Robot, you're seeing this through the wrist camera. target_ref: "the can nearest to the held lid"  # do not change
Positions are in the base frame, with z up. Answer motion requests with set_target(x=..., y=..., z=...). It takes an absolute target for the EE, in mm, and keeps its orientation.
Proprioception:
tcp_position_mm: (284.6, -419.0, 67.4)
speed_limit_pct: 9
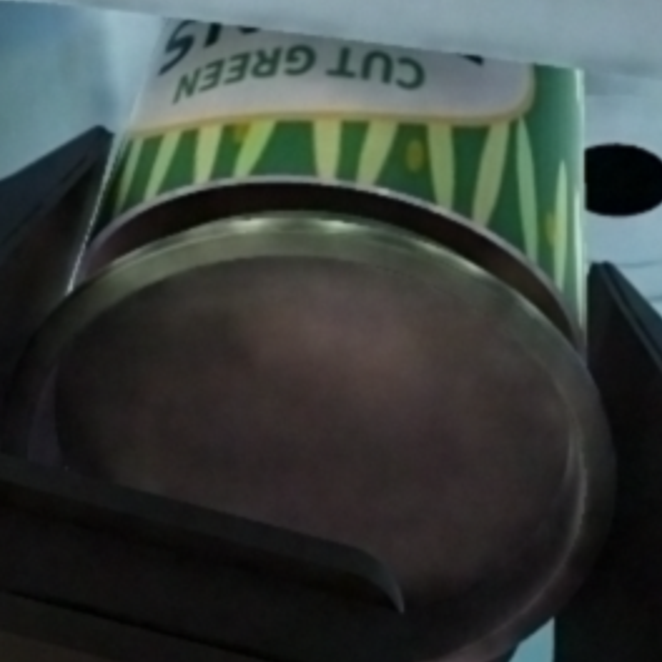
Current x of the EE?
284.6
